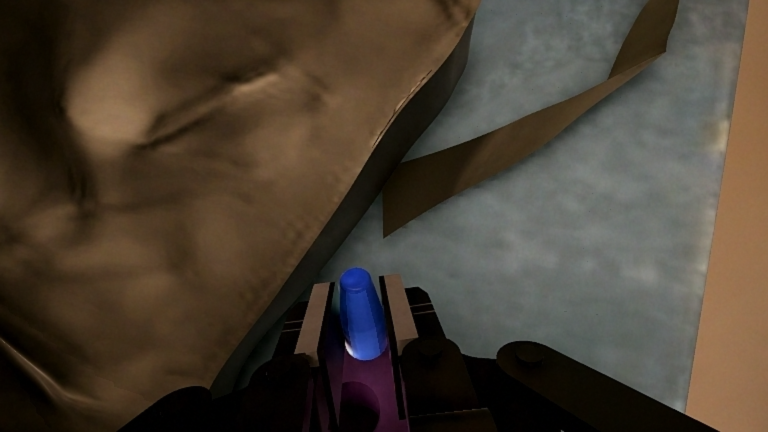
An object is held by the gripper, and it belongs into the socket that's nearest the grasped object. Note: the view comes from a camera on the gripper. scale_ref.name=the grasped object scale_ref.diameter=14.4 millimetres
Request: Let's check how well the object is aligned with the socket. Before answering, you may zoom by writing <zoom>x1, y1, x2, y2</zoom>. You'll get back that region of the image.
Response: <zoom>210, 162, 480, 432</zoom>
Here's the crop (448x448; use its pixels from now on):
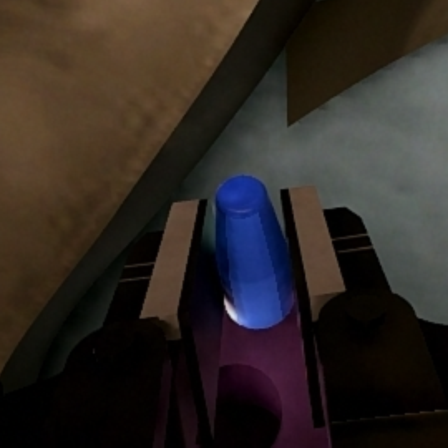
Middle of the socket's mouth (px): (232, 413)
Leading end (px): (259, 296)
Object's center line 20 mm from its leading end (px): (249, 239)
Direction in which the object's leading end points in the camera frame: [0.07, 0.75, 0.66]
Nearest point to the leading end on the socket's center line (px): (228, 400)
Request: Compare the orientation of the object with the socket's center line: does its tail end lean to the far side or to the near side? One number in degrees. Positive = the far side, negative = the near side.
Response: 0.4
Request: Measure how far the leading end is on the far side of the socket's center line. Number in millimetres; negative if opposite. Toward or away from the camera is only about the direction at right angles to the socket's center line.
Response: 18.1
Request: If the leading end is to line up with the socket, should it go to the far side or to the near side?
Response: Near side
